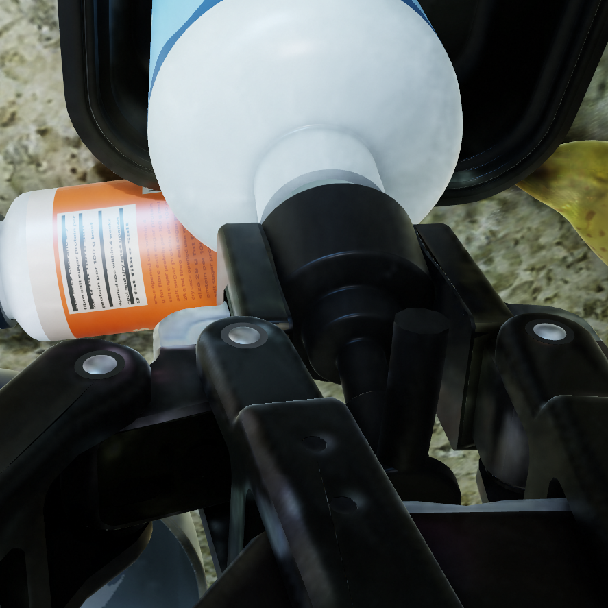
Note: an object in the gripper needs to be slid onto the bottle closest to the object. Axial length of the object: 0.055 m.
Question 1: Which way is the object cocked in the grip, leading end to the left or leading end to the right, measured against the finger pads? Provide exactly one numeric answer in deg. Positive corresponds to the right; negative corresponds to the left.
0
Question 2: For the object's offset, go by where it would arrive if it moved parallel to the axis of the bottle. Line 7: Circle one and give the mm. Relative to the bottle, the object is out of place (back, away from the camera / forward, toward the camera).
Forward, toward the camera, 2.7 mm
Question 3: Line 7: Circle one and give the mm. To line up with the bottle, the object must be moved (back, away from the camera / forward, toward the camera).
Back, away from the camera, 2.7 mm
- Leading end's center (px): (332, 248)
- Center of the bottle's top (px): (325, 226)
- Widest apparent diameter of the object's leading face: 163 px
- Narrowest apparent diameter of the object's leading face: 125 px
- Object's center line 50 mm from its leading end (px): (392, 481)
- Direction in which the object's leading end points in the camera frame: [-0.04, -0.62, 0.79]
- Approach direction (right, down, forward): [-0.02, -0.56, 0.83]
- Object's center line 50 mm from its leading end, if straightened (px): (386, 463)
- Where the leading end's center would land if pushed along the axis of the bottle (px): (324, 214)
